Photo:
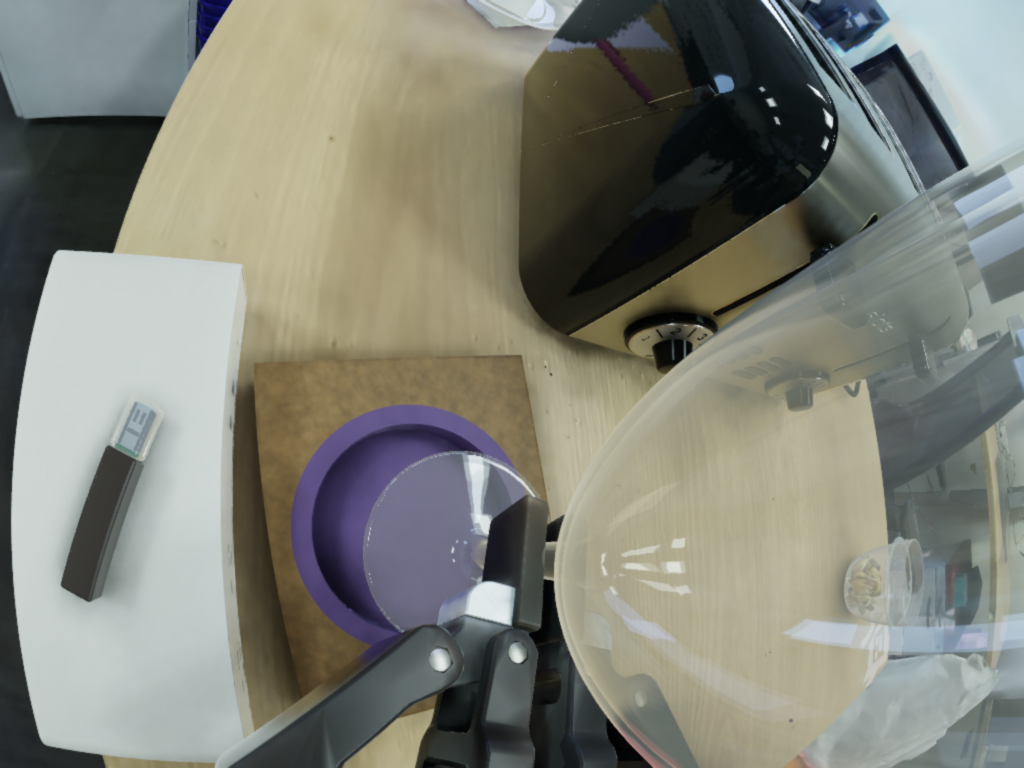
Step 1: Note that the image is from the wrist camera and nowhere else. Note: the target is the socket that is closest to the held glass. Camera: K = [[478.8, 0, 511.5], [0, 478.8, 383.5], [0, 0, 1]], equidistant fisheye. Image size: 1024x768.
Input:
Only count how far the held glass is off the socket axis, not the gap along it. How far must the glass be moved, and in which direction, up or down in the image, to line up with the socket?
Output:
7.1 mm up
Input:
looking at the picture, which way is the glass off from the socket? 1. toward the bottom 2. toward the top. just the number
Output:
1
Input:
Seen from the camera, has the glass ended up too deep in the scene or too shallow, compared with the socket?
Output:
Too deep
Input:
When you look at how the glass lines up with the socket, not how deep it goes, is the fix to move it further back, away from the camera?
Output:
No
